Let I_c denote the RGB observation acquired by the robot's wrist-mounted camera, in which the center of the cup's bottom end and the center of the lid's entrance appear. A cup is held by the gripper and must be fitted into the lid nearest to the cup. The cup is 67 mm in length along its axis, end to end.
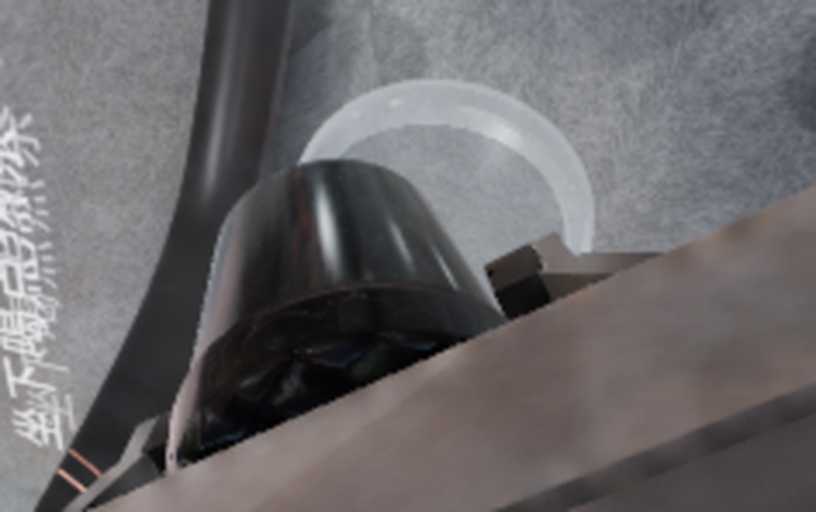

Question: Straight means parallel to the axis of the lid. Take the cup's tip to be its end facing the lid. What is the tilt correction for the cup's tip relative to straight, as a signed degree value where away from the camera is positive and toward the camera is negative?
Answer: -5.5°
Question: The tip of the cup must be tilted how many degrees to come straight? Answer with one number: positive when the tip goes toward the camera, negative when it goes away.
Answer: +5.5°
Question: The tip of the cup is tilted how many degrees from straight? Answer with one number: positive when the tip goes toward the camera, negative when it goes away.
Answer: -5.5°
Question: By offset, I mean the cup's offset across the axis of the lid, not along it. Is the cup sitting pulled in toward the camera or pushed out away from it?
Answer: Pushed out away from the camera, 5.0 mm.
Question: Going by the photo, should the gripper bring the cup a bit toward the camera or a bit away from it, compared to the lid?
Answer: A bit toward the camera, 5.0 mm.
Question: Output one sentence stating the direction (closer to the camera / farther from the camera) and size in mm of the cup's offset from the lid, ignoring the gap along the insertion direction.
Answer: The cup is 5.0 mm farther from the camera.
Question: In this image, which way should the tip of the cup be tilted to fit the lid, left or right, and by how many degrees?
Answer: Right, 17.6 degrees
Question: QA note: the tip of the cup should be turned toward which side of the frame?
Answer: Right
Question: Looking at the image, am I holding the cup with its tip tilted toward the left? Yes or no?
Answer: Yes
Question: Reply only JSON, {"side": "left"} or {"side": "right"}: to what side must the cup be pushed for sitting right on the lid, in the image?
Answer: {"side": "right"}
